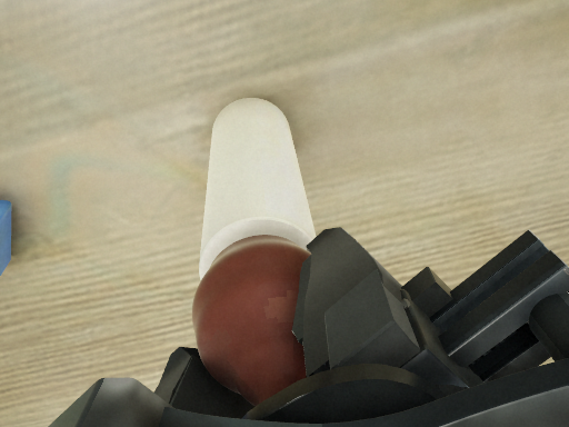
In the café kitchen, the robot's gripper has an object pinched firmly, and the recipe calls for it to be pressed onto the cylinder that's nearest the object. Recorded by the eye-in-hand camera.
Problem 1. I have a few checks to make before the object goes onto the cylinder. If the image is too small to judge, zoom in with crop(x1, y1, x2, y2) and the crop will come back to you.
crop(110, 127, 410, 427)
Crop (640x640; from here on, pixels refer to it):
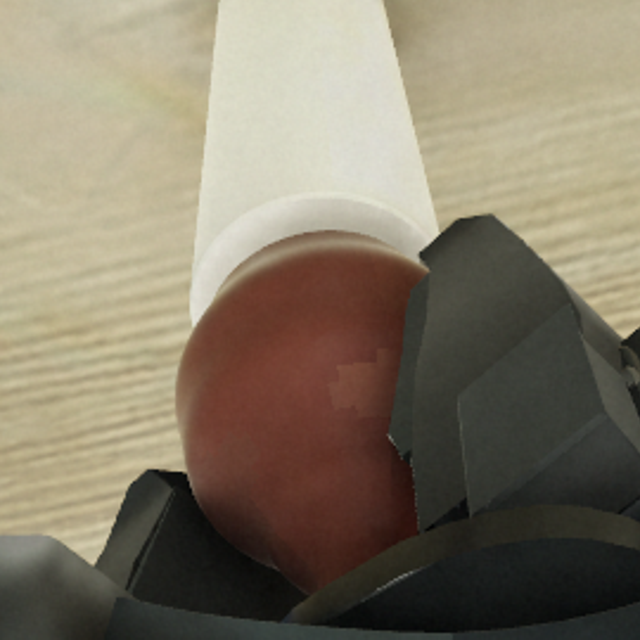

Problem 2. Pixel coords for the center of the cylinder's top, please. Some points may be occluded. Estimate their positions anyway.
(322, 310)

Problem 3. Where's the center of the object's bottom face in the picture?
(320, 327)

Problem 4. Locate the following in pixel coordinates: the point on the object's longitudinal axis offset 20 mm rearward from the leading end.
(349, 452)

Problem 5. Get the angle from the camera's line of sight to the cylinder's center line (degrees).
36

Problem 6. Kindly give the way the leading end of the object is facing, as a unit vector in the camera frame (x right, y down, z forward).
[-0.17, -0.49, 0.85]

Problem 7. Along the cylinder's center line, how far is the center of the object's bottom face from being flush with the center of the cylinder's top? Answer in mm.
2.4 mm

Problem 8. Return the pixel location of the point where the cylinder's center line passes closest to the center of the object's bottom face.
(323, 323)

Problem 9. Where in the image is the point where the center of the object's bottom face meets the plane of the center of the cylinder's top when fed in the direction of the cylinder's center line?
(319, 314)

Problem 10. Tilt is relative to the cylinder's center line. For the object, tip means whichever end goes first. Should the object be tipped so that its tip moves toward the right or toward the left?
Its tip should move toward the right.

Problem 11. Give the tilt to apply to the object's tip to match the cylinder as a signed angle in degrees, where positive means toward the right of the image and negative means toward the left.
+5°

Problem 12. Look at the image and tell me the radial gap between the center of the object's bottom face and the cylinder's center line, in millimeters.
0.6
